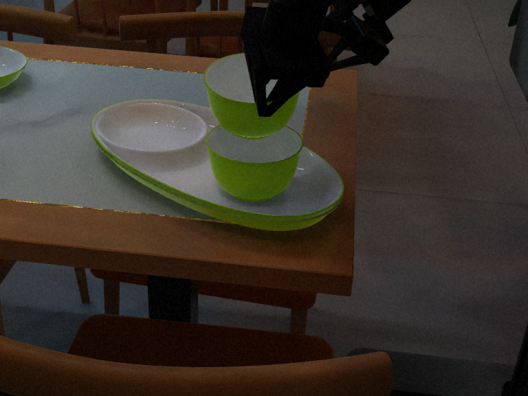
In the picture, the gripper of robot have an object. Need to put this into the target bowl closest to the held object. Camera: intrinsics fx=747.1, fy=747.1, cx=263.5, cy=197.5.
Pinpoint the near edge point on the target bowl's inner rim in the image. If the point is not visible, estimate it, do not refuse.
(253, 162)
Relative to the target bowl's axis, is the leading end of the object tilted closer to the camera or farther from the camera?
farther
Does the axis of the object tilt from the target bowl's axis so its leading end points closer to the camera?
no
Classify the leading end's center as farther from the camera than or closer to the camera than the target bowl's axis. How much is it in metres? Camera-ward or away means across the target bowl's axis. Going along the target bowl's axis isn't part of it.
Can't tell exactly from this view: somewhere between 0.025 m farther and 0.037 m farther. I'd look again from closer, or from another side.
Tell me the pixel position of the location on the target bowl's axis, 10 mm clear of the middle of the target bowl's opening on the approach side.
(254, 132)
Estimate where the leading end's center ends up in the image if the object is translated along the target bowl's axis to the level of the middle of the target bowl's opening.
(251, 129)
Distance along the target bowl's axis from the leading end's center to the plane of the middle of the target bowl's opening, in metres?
0.005 m
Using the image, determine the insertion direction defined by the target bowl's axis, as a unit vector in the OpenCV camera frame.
[-0.04, 0.86, 0.51]
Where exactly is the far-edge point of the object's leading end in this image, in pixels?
(252, 111)
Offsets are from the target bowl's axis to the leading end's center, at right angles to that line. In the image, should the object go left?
No
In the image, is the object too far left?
Yes
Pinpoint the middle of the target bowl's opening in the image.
(254, 140)
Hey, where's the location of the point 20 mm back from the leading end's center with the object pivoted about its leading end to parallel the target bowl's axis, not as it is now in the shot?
(252, 109)
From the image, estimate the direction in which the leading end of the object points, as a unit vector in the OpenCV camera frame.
[-0.04, 0.77, 0.63]
